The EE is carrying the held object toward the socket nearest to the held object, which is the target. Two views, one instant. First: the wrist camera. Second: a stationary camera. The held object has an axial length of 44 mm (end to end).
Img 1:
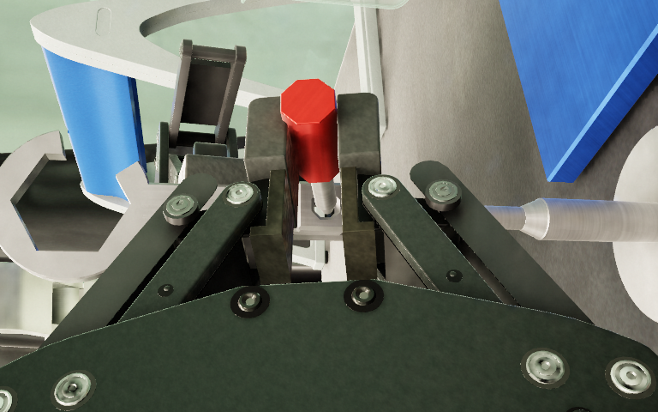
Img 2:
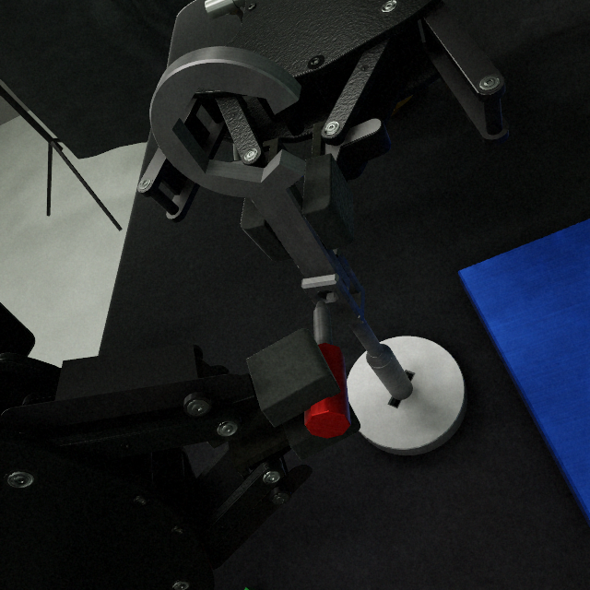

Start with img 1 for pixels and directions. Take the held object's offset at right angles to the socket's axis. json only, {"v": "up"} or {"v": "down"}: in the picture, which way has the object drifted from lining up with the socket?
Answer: {"v": "down"}

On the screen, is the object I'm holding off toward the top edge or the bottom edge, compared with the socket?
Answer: bottom

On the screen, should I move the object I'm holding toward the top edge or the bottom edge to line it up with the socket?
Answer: top

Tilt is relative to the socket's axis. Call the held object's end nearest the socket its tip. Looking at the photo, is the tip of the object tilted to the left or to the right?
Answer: To the right.

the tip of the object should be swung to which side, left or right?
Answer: left

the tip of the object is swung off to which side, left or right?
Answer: right

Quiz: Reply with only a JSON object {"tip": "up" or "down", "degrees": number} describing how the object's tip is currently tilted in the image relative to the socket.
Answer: {"tip": "down", "degrees": 13}

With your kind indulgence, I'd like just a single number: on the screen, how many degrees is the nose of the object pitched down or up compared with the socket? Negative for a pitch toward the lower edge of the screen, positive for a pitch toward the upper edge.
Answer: -13°
